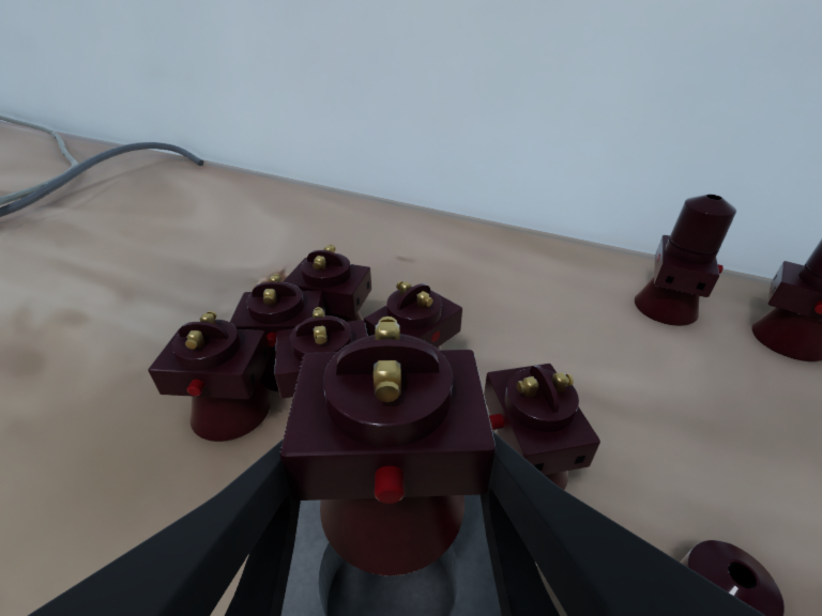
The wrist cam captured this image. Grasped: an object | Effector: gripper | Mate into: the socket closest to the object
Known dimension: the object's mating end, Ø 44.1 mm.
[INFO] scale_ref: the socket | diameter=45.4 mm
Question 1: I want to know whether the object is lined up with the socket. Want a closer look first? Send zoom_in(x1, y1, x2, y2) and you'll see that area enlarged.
zoom_in(220, 216, 620, 616)
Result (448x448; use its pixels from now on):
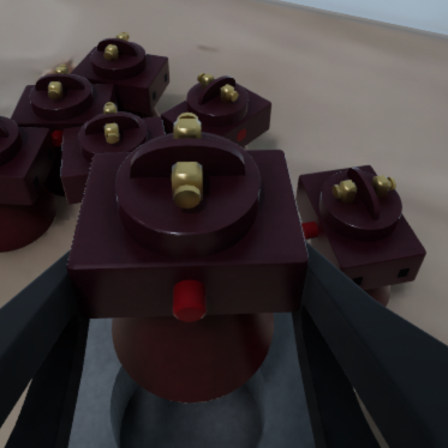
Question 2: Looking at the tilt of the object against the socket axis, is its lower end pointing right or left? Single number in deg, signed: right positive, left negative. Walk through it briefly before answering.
Lower end at [193, 317]
50 mm back along its center line: [188, 190]
If it were straight, that would be at [187, 193]
The difference has a component of 1.3 px right
At about 4.66 px/mm, that's 1.3 / 4.66 = 0.3 mm
Its top leans asin(0.3 / 50) = 0° that way
So: 0
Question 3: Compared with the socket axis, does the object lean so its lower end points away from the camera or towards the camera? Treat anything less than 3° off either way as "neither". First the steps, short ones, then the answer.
Lower end at [193, 317]
50 mm back along its center line: [188, 190]
If it were straight, that would be at [187, 193]
The difference has a component of 2.6 px away from the camera
At about 3.46 px/mm, that's 2.6 / 3.46 = 0.8 mm
Its top leans asin(0.8 / 50) = 1° that way, so its lower end points towards the camera
So: neither
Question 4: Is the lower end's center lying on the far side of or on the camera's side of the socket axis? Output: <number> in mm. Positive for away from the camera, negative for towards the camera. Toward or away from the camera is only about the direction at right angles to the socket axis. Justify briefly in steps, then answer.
Lower end at [193, 317], socket at [189, 396]
Gap along the axis ≈ 25.8 mm
Pushed straight in, it lands at [195, 362]
Its miss has a component of 33.5 px away from the camera
Scale that way ≈ 3.49 px/mm
Offset = 33.5 / 3.49 = 9.6 mm
So: 9.6
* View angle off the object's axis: 30°
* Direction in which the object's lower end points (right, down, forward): [-0.01, 0.81, 0.59]
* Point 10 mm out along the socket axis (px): [187, 380]
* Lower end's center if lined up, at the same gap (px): [186, 353]
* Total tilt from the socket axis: 1°
